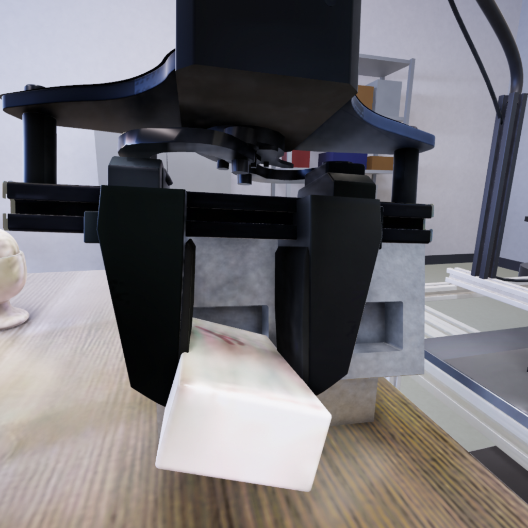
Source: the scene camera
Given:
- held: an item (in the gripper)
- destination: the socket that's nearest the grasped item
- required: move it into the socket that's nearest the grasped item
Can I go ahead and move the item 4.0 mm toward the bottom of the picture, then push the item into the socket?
Not yet. That move goes the wrong way. Roll the item 16° anticlockwise, as seen from its rear end. Shift the item 4.0 mm toward the top of the picture. Then guide it straight in.
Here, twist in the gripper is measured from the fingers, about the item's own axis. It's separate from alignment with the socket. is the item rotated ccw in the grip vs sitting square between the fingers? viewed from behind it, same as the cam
no
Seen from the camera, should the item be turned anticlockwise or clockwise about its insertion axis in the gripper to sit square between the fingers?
Anticlockwise
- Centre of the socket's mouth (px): (222, 333)
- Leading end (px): (221, 346)
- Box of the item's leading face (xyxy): [173, 315, 267, 376]
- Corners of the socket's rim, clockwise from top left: (173, 307), (268, 305), (268, 358), (173, 363)
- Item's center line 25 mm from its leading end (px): (228, 372)
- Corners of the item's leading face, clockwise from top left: (186, 315), (267, 335), (255, 376), (173, 358)
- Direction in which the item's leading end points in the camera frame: [-0.19, -0.05, 0.98]
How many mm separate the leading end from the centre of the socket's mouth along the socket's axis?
Hard to tell from nearly end-on: roughly 0 to 8 mm. A look from the side would help.
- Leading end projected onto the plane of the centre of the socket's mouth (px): (221, 345)
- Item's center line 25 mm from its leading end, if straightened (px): (227, 369)
